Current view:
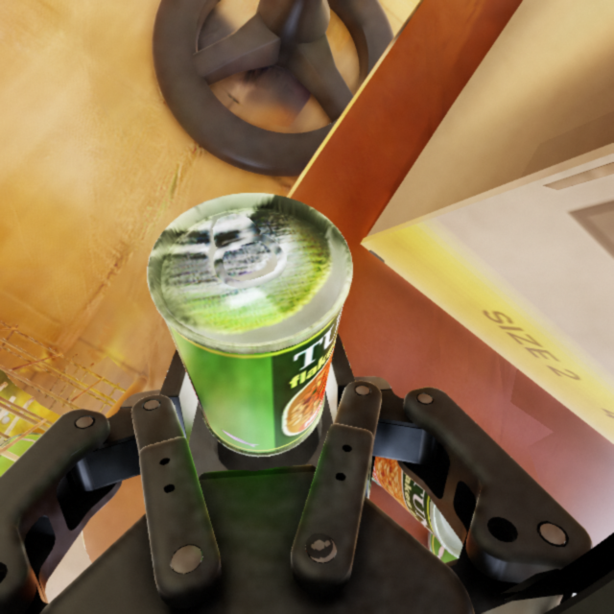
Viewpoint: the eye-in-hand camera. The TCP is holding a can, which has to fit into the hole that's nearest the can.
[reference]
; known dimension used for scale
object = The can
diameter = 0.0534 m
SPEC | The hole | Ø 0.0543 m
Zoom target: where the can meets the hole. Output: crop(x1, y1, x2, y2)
crop(100, 240, 420, 560)
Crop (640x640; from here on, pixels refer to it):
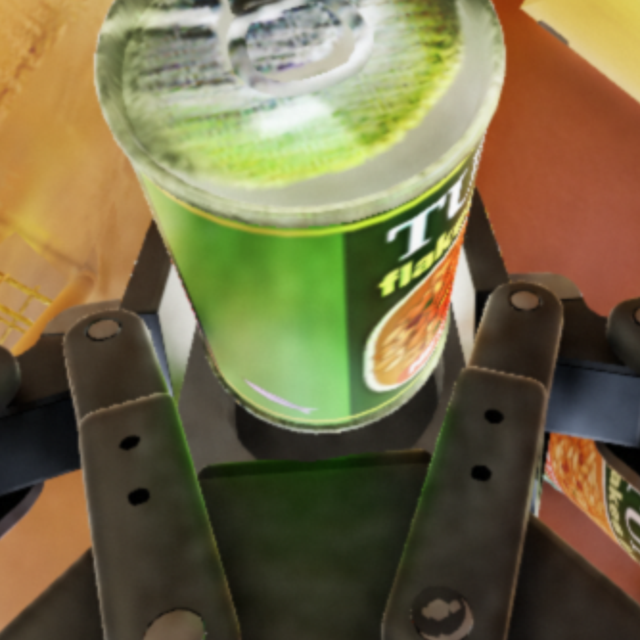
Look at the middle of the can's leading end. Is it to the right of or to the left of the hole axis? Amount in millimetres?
0 mm
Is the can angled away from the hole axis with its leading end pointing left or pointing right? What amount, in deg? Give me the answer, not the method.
left, 1 degree
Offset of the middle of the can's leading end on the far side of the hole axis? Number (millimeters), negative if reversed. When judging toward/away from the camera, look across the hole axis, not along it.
3
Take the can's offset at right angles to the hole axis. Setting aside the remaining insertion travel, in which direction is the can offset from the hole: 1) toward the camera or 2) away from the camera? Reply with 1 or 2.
2
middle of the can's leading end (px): (326, 308)
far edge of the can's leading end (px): (311, 202)
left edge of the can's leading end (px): (200, 327)
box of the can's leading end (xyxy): [201, 201, 448, 433]
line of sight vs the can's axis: 23 degrees
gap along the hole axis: 29 mm
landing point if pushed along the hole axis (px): (332, 355)
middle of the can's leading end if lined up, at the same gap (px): (325, 319)
